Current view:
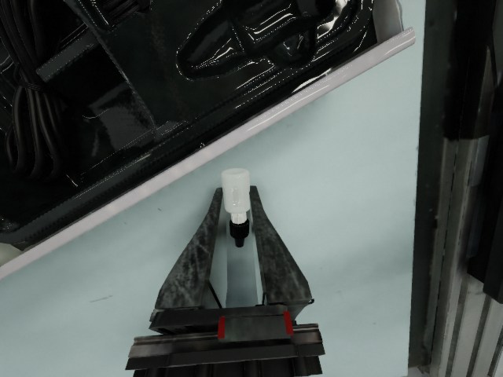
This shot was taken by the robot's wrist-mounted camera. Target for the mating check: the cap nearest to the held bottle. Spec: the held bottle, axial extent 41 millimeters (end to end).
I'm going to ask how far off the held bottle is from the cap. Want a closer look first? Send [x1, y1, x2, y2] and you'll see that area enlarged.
[190, 150, 290, 250]
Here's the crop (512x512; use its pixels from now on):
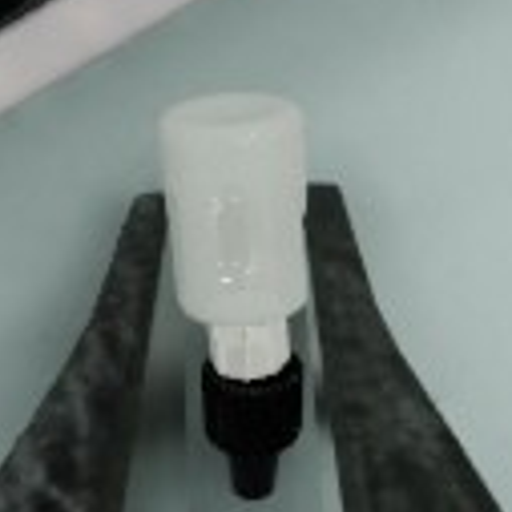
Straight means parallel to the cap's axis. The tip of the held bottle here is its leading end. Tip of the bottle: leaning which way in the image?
Right
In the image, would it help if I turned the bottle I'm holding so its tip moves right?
No
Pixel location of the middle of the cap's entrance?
[252, 364]
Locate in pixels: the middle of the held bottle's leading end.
[250, 358]
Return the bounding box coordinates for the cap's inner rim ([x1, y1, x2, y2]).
[209, 344, 296, 387]
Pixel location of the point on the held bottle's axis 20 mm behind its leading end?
[240, 243]
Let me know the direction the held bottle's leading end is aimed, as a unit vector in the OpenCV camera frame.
[0.05, 0.93, 0.37]
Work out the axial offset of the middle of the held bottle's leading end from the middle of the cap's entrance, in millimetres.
1
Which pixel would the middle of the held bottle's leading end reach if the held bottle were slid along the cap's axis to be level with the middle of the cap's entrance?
[250, 364]
